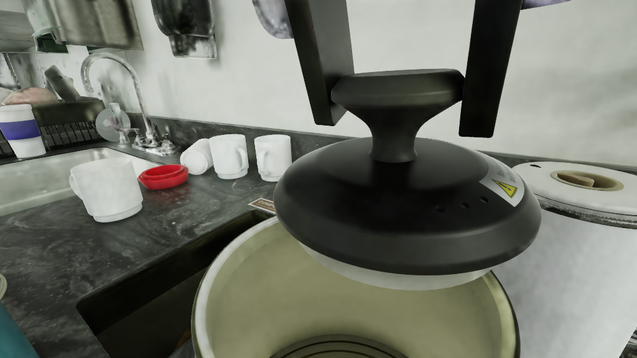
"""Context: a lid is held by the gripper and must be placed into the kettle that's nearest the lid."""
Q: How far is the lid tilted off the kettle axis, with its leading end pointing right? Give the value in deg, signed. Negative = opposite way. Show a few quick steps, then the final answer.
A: Leading end at (389, 214)
30 mm back along its center line: (393, 132)
If it were straight, that would be at (395, 131)
The difference has a component of 1.9 px left
At about 3.29 px/mm, that's 1.9 / 3.29 = 0.6 mm
Its back end leans asin(0.6 / 30) = 1° that way, so its leading end points right
=> +1

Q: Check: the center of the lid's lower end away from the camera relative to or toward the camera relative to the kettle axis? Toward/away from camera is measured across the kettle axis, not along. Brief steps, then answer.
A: Leading end at (389, 214), kettle at (345, 267)
Gap along the axis ≈ 4.2 mm
Pushed straight in, it lands at (388, 224)
Its miss has a component of 45.5 px away from the camera
Scale that way ≈ 1.8 px/mm
Offset = 45.5 / 1.8 = 25.3 mm
=> away

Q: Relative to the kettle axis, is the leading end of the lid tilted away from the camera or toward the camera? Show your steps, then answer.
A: If it were straight, the lid would be seen about 61° from end-on
It's seen about 58° from end-on
Its back end leans 61 - 58 = 3° toward the camera, so its leading end points away from the camera
=> away

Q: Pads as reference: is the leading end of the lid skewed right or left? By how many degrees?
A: 0 degrees

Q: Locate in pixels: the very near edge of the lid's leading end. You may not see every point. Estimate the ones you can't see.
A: (394, 290)

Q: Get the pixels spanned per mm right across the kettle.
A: 3.5

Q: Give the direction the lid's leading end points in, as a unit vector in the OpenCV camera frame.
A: [0.06, 0.91, 0.41]
